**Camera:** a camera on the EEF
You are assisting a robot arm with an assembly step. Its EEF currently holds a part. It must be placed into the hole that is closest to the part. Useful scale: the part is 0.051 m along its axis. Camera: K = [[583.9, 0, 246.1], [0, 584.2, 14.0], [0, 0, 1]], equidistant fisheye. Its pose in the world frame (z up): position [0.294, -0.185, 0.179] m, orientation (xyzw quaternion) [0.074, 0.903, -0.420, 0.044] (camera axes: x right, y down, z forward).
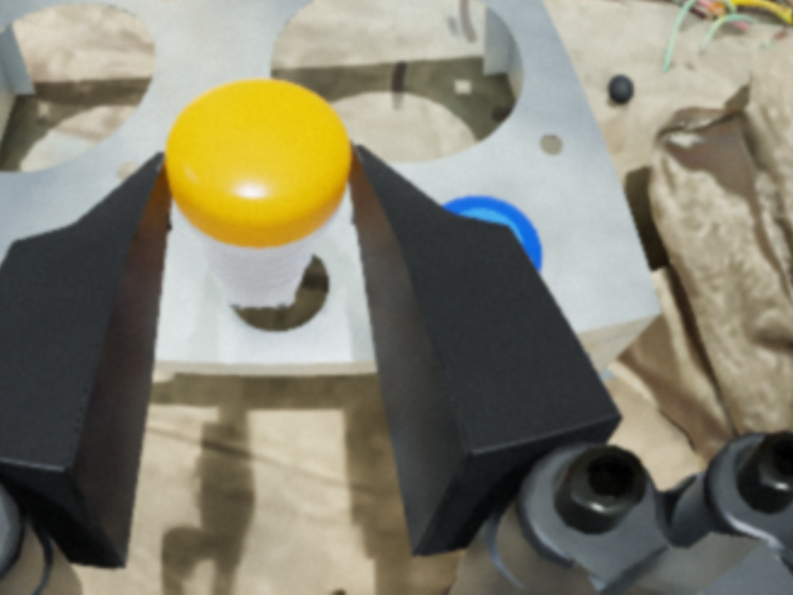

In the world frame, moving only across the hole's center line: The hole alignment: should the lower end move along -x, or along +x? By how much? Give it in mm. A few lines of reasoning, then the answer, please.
Move right ≈ 4.0 mm, along [-0.99, -0.14, 0.00]
Move to the far side ≈ 0.0 mm, along [0.14, -0.99, 0.00]
x: 4.0 × -0.99 + 0.0 × 0.14 = -4.0 mm
Final answer: -x, 4.0 mm
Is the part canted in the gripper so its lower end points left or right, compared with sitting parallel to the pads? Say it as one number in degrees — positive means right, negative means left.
0
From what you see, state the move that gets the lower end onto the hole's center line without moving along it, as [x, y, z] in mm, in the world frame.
[-4.0, -0.6, 0.0]
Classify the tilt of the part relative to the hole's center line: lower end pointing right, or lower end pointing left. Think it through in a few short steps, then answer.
Lower end at (258, 286)
50 mm back along its center line: (258, 131)
If it were straight, that would be at (212, 147)
The difference has a component of 48.2 px right
At about 7.16 px/mm, that's 48.2 / 7.16 = 6.7 mm
Its tail end leans asin(6.7 / 50) = 8° that way, so its lower end points left
Final answer: left
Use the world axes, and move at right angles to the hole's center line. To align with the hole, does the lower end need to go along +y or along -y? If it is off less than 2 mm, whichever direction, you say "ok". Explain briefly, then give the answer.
Move right ≈ 4.0 mm, along [-0.99, -0.14, 0.00]
Move to the far side ≈ 0.0 mm, along [0.14, -0.99, 0.00]
y: 4.0 × -0.14 + 0.0 × -0.99 = -0.6 mm
Final answer: ok
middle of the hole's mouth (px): (277, 284)
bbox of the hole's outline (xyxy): [227, 240, 329, 332]
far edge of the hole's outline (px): (264, 242)
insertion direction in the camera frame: [0.14, 0.75, 0.64]
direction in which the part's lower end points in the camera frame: [0.02, 0.79, 0.61]
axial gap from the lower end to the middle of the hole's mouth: 2.2 mm
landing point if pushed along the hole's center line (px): (259, 290)
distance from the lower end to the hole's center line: 4.0 mm
